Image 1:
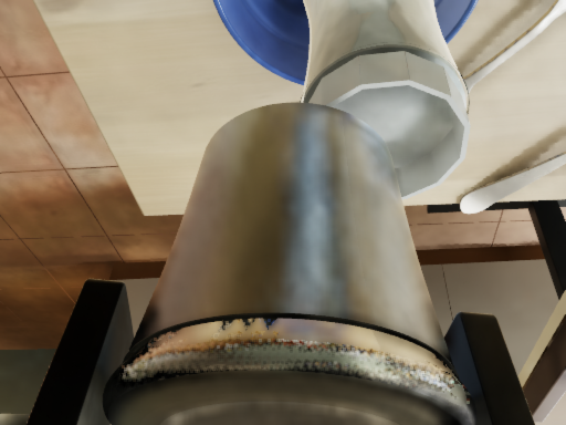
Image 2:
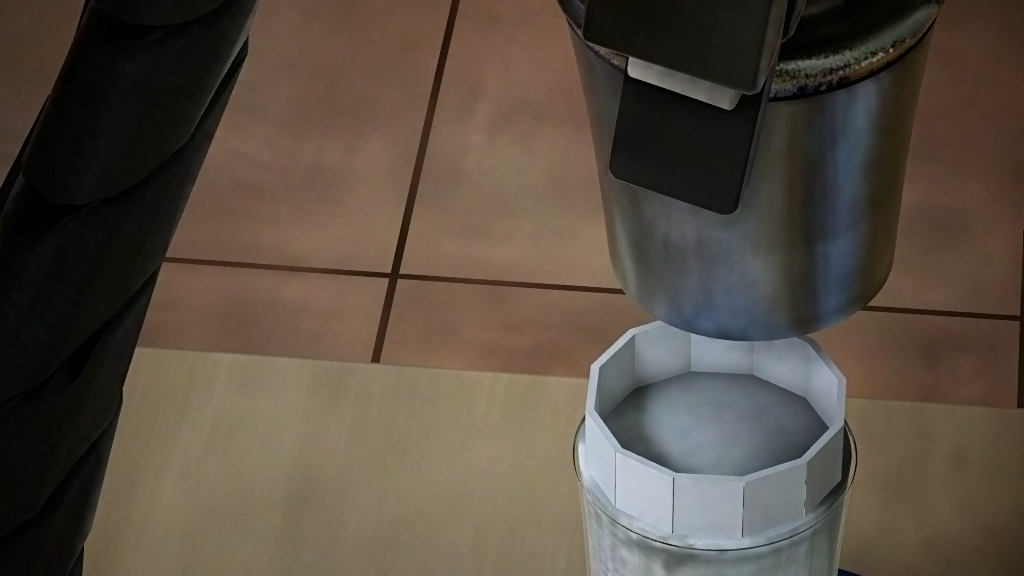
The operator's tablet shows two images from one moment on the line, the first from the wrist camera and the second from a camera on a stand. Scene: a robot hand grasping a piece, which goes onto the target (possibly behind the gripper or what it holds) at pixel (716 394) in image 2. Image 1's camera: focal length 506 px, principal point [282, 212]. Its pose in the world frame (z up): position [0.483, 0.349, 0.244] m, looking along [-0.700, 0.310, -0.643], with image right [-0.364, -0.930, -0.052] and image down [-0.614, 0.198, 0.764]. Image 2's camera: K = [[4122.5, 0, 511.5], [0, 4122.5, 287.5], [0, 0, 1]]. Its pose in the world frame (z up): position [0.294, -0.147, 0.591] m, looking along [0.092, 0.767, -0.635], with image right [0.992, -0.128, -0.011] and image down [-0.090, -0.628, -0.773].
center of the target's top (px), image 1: [385, 148]
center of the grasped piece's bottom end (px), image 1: [297, 176]
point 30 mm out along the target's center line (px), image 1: [395, 237]
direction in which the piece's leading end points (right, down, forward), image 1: [0.05, -0.78, 0.62]
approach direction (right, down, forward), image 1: [0.05, -0.76, 0.64]
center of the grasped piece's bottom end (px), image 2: [751, 250]
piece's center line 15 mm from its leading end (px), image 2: [751, 180]
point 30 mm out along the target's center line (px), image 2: [720, 254]
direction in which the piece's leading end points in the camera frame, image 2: [0.04, 0.77, 0.63]
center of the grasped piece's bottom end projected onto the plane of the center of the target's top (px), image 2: [749, 308]
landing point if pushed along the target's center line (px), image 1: [298, 143]
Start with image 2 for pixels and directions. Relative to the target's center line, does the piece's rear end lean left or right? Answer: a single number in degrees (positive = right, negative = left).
-2
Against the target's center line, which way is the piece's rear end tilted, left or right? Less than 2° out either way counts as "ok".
ok
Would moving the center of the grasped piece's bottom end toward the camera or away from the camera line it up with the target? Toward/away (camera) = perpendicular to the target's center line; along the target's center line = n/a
toward
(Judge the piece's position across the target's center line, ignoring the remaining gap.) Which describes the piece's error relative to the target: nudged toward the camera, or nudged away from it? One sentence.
It's nudged away from the camera.
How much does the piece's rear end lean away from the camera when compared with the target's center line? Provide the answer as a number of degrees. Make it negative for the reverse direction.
0
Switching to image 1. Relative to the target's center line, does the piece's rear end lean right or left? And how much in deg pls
0°
